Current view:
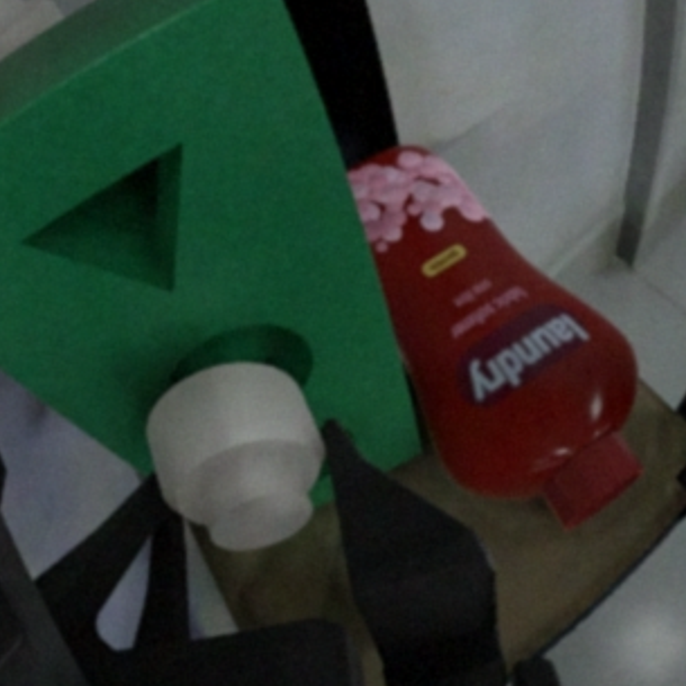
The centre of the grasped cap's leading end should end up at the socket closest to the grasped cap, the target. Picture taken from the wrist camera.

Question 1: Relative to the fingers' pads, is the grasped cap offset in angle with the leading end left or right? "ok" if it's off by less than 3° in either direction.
Left
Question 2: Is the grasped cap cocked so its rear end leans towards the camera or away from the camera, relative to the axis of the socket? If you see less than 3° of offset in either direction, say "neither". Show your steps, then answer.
Leading end at (227, 422)
30 mm back along its center line: (258, 513)
If it were straight, that would be at (262, 516)
The difference has a component of 4.0 px towards the camera
At about 1.51 px/mm, that's 4.0 / 1.51 = 2.6 mm
Its rear end leans asin(2.6 / 30) = 5° that way, so its leading end points away from the camera
Final answer: Towards
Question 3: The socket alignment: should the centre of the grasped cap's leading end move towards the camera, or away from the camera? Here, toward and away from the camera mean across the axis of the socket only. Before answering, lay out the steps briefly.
Leading end at (227, 422), socket at (241, 382)
Gap along the axis ≈ 12.9 mm
Pushed straight in, it lands at (214, 388)
Its miss has a component of 4.9 px towards the camera
Scale that way ≈ 1.99 px/mm
Offset = 4.9 / 1.99 = 2.5 mm
Final answer: Away
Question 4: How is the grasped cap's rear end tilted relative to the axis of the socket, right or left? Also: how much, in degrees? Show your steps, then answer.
Leading end at (227, 422)
30 mm back along its center line: (258, 513)
If it were straight, that would be at (262, 516)
The difference has a component of 2.9 px left
At about 4.01 px/mm, that's 2.9 / 4.01 = 0.7 mm
Its rear end leans asin(0.7 / 30) = 1° that way, so its leading end points right
Final answer: Left, 1°
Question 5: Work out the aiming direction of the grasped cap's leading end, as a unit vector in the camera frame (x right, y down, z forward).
[-0.24, -0.65, 0.72]
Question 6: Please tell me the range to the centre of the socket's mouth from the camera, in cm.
16.6 cm
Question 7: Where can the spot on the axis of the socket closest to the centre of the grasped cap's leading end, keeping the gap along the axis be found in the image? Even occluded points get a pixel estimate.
(256, 416)
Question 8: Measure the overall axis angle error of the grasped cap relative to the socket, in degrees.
5°
